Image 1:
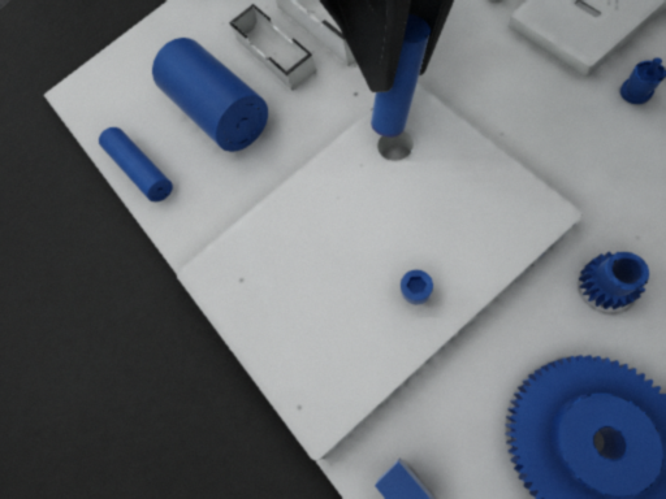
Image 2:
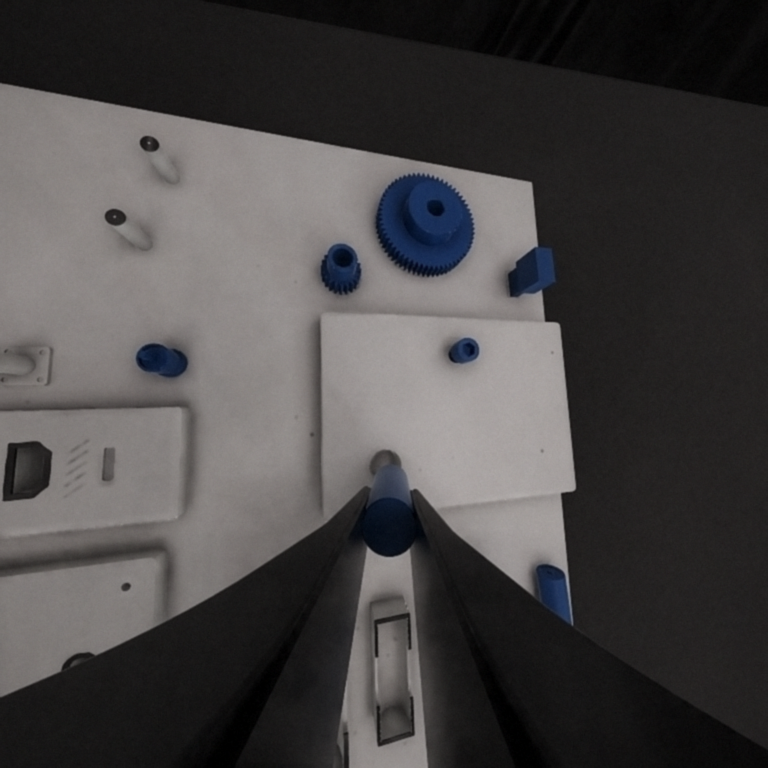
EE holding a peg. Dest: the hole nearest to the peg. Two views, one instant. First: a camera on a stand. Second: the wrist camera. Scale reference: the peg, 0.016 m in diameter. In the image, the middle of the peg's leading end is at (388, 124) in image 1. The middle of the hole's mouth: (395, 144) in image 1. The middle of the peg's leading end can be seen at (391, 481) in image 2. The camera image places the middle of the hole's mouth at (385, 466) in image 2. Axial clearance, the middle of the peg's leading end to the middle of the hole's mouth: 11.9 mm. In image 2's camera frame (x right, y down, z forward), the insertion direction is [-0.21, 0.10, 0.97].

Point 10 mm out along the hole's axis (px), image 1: (394, 133)
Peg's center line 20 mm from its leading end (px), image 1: (395, 90)
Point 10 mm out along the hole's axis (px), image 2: (390, 470)
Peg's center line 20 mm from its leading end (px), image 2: (390, 494)
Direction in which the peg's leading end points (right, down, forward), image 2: [0.04, 0.11, 0.99]
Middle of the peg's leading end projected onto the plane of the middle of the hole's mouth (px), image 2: (385, 475)
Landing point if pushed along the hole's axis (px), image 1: (389, 138)
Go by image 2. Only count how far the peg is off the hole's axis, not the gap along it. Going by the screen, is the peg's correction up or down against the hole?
The correction is up on the screen.
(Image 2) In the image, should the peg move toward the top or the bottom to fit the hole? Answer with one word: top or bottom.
top
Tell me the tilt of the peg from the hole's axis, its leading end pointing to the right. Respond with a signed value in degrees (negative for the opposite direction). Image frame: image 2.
15
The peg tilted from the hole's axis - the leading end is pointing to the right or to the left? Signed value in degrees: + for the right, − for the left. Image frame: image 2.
15
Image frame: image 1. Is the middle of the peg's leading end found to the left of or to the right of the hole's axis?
Left
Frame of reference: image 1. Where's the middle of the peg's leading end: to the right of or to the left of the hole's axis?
Left
